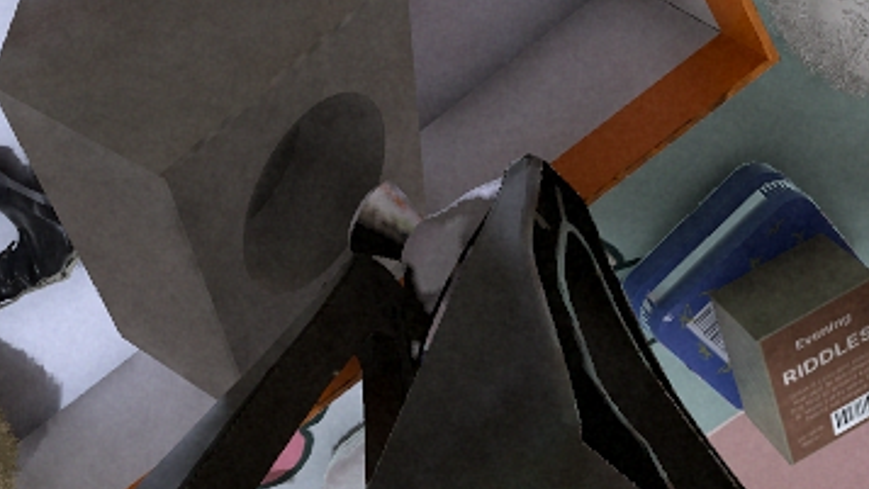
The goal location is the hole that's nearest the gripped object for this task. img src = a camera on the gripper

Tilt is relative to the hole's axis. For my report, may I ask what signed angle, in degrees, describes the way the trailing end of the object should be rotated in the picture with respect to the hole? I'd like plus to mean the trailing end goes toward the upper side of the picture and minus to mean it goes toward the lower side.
+2°
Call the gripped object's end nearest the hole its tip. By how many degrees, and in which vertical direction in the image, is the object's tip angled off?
2° up
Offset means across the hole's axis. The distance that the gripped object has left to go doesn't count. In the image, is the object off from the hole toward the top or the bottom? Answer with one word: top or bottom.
top
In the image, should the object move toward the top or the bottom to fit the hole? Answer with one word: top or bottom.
bottom
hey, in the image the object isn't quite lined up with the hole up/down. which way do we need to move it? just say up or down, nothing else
down
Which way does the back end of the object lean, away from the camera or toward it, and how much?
Away from the camera, 7 degrees.
